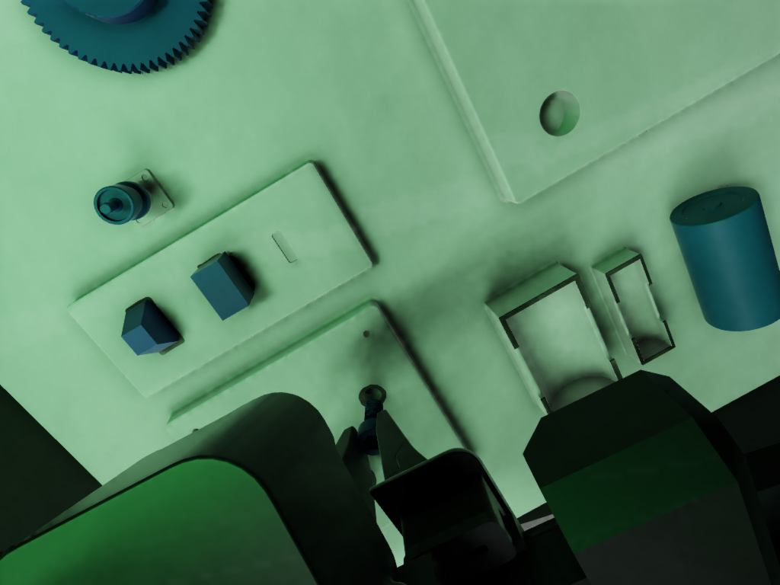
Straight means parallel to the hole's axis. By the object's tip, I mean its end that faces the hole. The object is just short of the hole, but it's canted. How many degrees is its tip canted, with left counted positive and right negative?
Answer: -6°

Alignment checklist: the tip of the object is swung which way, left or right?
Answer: right

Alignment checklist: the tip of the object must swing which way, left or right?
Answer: left

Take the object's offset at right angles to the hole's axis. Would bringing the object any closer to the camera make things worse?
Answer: No

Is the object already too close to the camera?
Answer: No

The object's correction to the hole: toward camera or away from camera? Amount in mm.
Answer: Toward camera, 2.5 mm.
